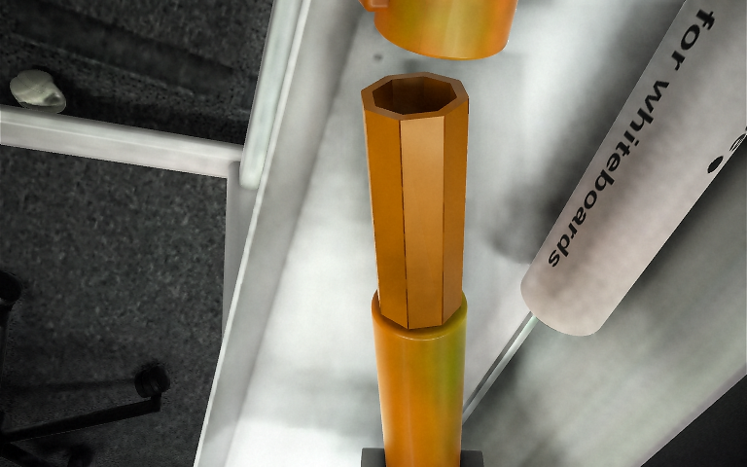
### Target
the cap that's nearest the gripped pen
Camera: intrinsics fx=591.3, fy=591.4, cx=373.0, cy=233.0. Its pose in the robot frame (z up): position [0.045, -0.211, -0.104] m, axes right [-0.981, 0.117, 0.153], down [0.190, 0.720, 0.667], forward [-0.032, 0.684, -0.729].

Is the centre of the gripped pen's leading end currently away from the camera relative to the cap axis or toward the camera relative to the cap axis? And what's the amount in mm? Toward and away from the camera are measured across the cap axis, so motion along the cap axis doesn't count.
Toward, 3 mm
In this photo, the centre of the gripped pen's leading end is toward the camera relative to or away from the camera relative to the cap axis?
Toward
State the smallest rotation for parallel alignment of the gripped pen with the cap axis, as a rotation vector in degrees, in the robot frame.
[-4, 1, -10]
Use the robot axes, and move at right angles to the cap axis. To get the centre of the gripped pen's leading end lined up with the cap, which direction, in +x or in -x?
-x
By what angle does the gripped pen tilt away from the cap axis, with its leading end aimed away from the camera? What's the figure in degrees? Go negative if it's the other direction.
1
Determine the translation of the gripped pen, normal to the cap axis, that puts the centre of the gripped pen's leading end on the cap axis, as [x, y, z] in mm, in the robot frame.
[-2.6, 0.6, -2.7]
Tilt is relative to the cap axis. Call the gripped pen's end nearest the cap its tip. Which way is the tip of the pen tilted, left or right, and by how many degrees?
Left, 11 degrees
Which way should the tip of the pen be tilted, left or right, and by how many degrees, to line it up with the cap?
Right, 11 degrees
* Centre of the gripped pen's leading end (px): (413, 94)
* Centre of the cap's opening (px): (440, 30)
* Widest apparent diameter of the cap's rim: 123 px
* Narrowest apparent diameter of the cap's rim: 48 px
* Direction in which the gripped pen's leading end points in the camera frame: [-0.06, -0.78, -0.62]
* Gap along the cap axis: 7 mm
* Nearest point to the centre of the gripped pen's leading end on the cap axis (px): (429, 84)
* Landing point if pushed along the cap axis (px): (423, 39)
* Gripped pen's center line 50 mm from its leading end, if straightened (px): (368, 343)
